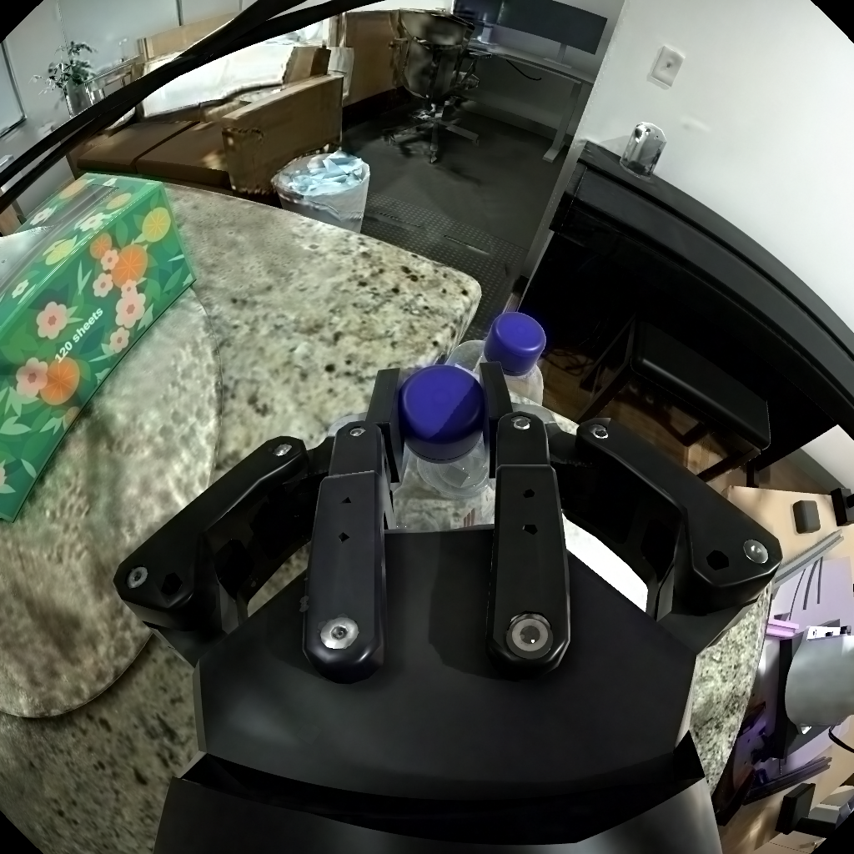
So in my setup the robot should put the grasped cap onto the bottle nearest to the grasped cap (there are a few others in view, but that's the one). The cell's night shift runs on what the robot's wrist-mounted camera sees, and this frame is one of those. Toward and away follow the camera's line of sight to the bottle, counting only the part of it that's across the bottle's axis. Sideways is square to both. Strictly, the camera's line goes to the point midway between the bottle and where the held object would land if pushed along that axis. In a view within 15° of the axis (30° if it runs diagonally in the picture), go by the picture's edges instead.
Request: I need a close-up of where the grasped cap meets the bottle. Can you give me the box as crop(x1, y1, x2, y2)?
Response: crop(370, 330, 600, 560)
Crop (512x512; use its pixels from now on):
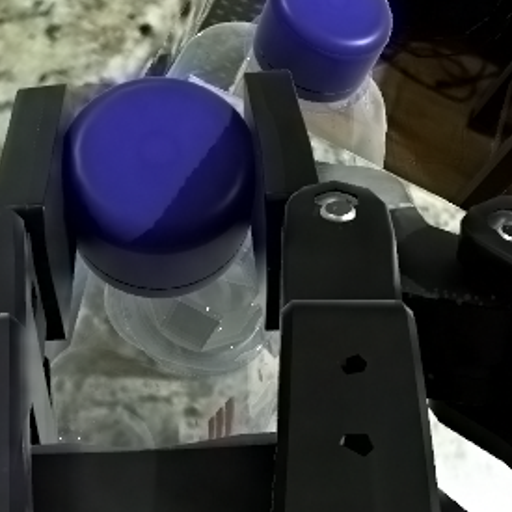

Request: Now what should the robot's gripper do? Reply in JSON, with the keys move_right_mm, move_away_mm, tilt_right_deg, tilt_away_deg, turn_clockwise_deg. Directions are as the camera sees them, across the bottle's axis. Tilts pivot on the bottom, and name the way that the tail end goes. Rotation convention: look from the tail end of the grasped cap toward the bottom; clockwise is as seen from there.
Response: {"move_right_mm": 13.2, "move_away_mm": 6.4, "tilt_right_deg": 9, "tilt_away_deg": 4, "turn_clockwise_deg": 0}

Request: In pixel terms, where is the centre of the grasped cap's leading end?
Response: (159, 214)

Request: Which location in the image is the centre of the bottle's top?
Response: (223, 260)

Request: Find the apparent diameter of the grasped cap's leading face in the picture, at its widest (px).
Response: 180

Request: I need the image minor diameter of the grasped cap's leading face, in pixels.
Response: 160

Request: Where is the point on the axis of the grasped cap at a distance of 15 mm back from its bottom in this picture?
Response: (158, 169)

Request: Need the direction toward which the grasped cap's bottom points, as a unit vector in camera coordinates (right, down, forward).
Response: [0.04, 0.45, 0.89]

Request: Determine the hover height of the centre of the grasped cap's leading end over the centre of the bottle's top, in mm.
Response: 18

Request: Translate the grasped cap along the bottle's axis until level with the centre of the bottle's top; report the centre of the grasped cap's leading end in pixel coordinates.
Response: (143, 258)
